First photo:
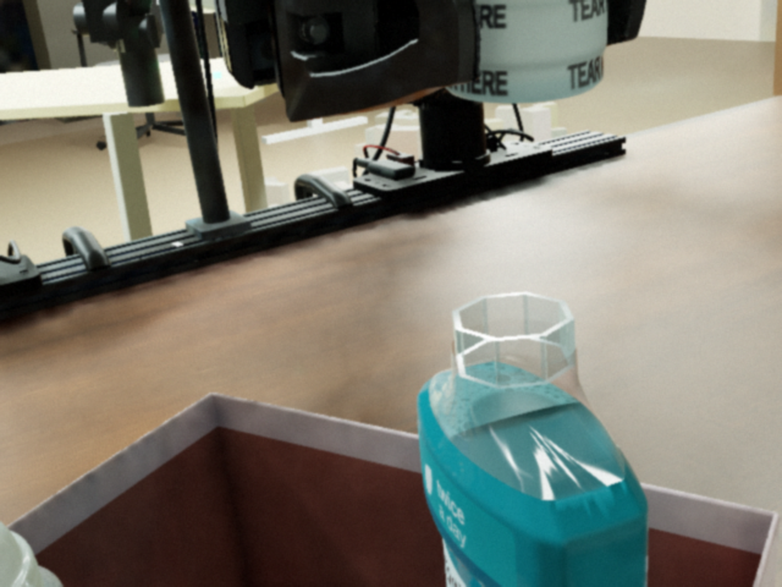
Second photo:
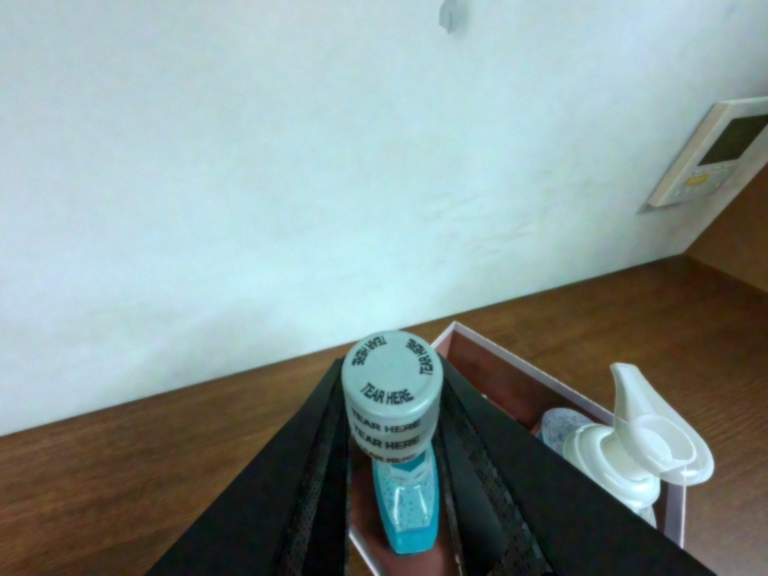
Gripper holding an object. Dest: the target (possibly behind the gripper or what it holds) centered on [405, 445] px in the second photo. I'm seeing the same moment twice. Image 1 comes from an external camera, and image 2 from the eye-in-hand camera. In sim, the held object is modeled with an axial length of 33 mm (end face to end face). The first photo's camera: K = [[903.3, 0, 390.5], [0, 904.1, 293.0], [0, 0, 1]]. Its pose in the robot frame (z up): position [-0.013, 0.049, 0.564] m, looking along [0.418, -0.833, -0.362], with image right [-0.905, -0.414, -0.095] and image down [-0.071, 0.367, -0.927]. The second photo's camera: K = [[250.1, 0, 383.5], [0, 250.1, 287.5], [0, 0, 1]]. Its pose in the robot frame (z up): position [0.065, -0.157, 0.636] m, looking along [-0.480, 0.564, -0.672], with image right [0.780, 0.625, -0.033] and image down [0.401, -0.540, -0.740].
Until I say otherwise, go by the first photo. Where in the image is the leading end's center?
(522, 84)
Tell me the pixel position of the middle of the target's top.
(511, 314)
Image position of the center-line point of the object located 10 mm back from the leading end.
(521, 32)
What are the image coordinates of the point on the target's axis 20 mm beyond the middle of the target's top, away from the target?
(506, 225)
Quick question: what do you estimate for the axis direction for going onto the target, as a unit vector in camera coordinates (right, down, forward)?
[0.09, 0.93, 0.36]
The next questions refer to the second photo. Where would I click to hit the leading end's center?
(392, 416)
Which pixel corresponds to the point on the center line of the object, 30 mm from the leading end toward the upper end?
(391, 370)
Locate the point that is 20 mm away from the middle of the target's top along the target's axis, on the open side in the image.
(406, 431)
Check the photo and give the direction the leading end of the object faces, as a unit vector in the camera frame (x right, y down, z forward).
[0.03, 0.80, 0.60]
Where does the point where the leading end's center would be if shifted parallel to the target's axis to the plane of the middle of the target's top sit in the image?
(393, 453)
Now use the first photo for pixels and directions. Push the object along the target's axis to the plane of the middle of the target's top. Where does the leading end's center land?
(531, 303)
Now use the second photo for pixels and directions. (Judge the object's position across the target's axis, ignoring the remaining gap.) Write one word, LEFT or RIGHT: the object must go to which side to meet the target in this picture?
RIGHT
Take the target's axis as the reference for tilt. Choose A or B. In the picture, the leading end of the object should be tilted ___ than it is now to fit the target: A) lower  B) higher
B
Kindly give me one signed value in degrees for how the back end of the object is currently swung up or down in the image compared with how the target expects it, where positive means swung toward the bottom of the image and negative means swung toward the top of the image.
-5°
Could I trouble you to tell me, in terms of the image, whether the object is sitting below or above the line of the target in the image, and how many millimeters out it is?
Below, 3.8 mm
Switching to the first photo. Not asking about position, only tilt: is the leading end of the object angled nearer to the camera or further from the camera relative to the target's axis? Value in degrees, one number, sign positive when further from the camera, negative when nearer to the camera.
5
